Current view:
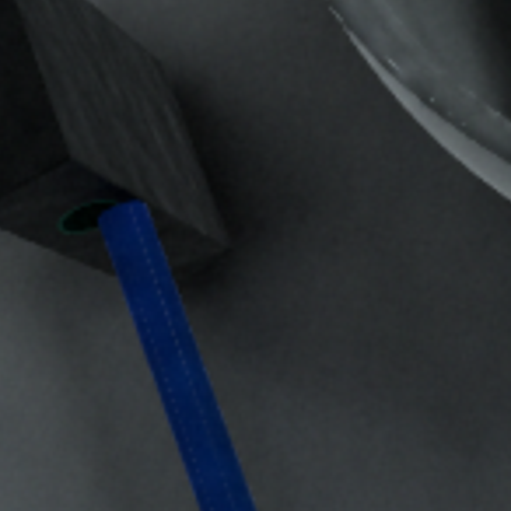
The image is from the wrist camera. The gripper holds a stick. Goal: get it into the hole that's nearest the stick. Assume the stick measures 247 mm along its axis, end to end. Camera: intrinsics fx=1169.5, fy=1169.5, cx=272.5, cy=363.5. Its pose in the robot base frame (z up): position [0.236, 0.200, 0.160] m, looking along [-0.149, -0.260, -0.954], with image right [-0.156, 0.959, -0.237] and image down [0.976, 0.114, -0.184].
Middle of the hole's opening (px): [89, 217]
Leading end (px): [122, 213]
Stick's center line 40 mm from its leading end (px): [209, 450]
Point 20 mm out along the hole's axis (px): [130, 331]
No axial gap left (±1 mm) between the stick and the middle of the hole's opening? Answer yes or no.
Yes
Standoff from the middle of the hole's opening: 0.8 mm
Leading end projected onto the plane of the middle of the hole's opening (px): [120, 208]
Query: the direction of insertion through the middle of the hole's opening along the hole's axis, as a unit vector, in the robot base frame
[-0.87, -0.50, 0.00]
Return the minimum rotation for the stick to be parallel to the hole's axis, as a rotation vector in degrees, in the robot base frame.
[2, -4, 1]
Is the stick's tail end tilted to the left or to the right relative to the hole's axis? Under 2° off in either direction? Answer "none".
none
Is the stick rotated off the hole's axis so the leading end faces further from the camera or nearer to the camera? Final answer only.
Nearer
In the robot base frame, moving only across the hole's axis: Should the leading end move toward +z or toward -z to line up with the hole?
+z
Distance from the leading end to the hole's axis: 5.0 mm
